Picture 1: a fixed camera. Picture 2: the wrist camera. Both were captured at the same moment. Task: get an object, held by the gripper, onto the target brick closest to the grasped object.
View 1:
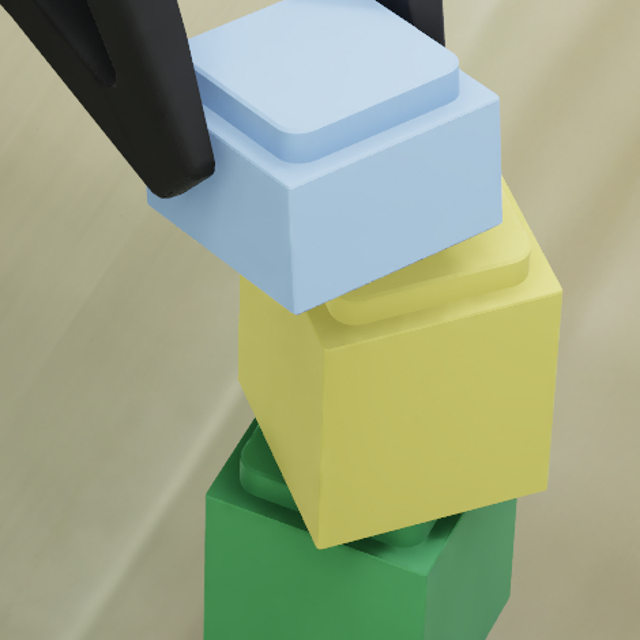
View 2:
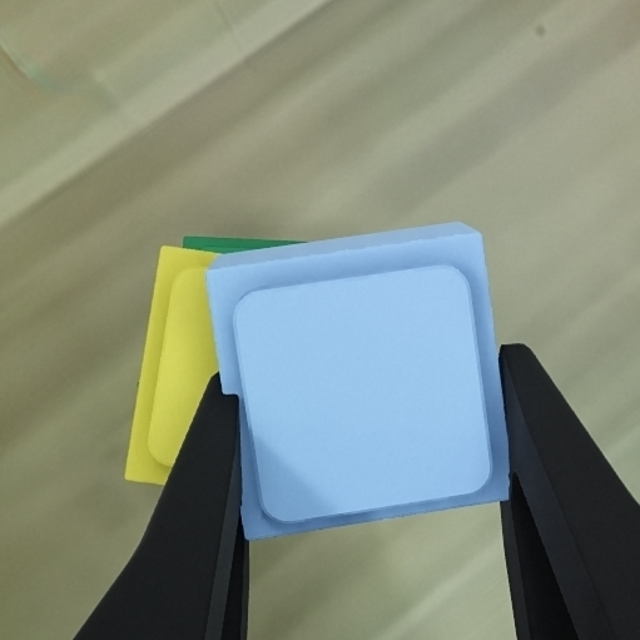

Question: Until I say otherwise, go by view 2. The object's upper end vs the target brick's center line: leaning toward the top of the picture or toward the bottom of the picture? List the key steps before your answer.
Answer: Lower end at (356, 358)
20 mm back along its center line: (363, 388)
If it were straight, that would be at (371, 350)
The difference has a component of 38.3 px toward the bottom of the picture
At about 8.79 px/mm, that's 38.3 / 8.79 = 4.4 mm
Its upper end leans asin(4.4 / 20) = 13° that way, so its lower end points toward the top of the picture
Answer: down

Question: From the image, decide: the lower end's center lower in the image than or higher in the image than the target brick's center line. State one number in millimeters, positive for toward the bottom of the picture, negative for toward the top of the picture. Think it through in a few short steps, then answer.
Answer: Lower end at (356, 358), target brick at (261, 374)
Gap along the axis ≈ 5.4 mm
Pushed straight on, it lands at (353, 360)
Its miss has a component of 14.6 px toward the top of the picture
Scale that way ≈ 7.56 px/mm
Offset = 14.6 / 7.56 = 1.9 mm
Answer: -1.9

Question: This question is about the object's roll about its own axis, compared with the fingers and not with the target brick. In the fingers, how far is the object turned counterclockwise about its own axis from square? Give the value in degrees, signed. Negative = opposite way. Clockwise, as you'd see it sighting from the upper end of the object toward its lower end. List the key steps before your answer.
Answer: Across its lower end, its midline runs from (233, 376) to (477, 341)
Square in the fingers, that would run from (232, 364) to (478, 353)
So it's rolled about 6° counterclockwise
Answer: 6

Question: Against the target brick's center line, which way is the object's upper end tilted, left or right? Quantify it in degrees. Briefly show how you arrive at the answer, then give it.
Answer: Lower end at (356, 358)
20 mm back along its center line: (363, 388)
If it were straight, that would be at (371, 350)
The difference has a component of 7.3 px left
At about 8.74 px/mm, that's 7.3 / 8.74 = 0.8 mm
Its upper end leans asin(0.8 / 20) = 2° that way, so its lower end points right
Answer: left, 2°

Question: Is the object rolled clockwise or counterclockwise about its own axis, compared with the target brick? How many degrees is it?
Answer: counterclockwise, 16°

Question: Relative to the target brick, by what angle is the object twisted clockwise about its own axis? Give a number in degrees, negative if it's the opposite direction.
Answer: -16
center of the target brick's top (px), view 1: (402, 207)
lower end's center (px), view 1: (324, 217)
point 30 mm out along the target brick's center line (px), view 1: (411, 35)
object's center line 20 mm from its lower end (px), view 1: (318, 81)
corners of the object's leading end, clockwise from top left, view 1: (145, 207), (352, 120), (504, 227), (295, 320)
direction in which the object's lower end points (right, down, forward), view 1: [0.01, 0.86, 0.51]
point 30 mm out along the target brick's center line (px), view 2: (264, 364)
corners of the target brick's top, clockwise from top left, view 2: (174, 261), (374, 289), (347, 489), (143, 464)
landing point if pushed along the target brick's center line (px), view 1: (323, 247)
